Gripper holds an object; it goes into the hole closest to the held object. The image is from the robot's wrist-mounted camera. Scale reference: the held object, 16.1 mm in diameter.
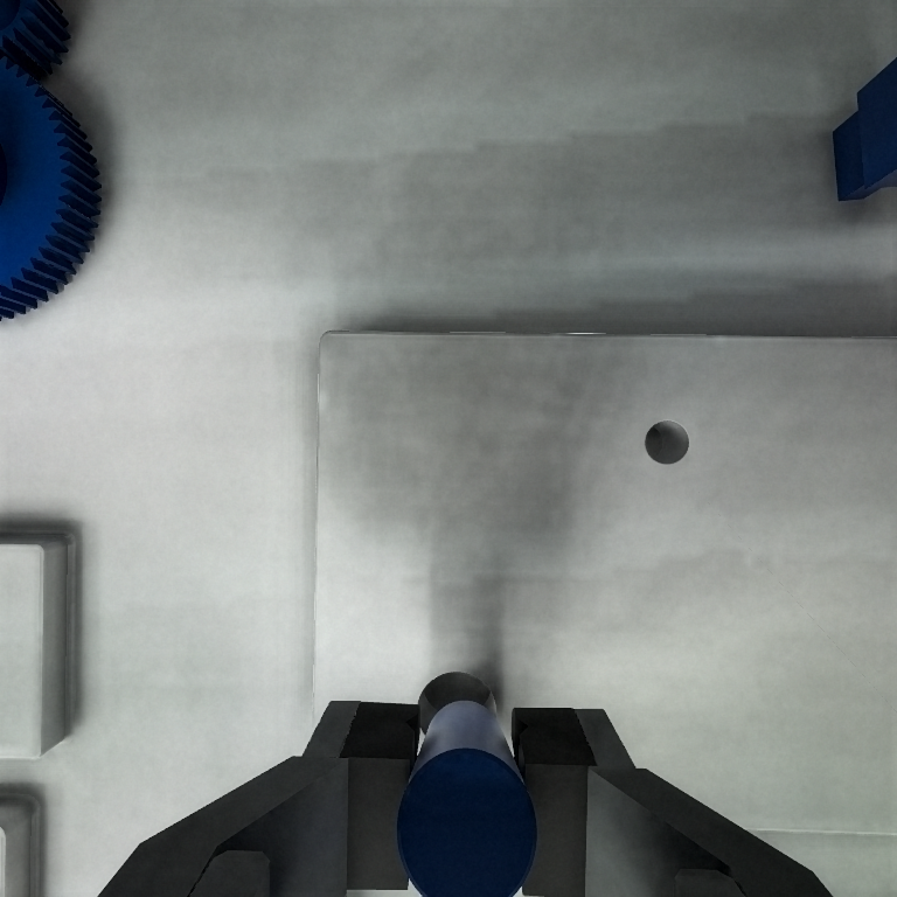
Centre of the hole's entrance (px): (456, 711)
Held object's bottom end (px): (464, 743)
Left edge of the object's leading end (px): (425, 743)
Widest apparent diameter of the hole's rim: 79 px
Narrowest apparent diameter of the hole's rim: 77 px
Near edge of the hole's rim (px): (456, 672)
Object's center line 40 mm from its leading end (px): (466, 804)
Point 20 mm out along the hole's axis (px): (455, 771)
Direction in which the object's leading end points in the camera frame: [0.03, 0.35, 0.94]
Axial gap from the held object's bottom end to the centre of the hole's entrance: 4.8 mm
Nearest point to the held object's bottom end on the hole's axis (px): (456, 723)
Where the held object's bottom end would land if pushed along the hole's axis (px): (464, 730)
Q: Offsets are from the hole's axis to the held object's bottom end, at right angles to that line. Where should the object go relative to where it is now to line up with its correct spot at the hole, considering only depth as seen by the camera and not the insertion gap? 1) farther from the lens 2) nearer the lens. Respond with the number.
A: 2
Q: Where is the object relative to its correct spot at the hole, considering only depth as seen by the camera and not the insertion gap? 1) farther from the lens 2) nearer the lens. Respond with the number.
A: 1
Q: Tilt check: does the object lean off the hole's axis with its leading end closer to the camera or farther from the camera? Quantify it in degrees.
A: Farther, 21 degrees
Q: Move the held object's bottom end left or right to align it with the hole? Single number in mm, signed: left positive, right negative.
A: 1.7
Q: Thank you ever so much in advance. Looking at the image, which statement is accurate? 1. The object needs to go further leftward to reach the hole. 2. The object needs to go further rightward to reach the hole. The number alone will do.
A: 1
